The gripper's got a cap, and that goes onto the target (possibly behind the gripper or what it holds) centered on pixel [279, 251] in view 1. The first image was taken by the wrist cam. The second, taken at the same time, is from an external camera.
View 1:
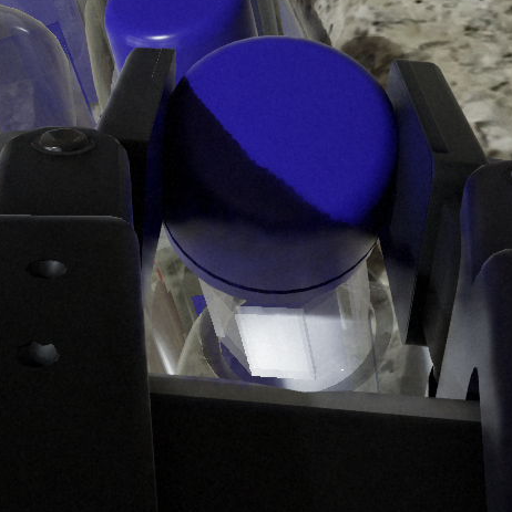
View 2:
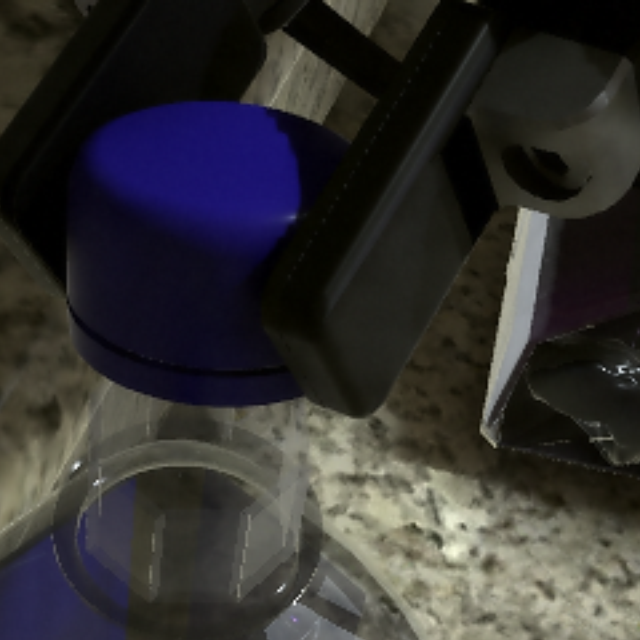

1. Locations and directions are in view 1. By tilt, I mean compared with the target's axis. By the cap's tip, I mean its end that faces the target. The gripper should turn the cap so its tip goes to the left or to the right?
So the tip goes to the right.
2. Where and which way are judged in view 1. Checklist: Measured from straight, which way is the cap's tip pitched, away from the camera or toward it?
The tip is pitched 16° away from the camera.
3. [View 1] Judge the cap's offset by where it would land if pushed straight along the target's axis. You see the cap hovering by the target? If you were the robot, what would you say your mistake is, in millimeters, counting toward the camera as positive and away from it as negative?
+2.9 mm
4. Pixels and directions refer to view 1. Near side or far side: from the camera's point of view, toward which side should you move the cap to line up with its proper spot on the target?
Far side
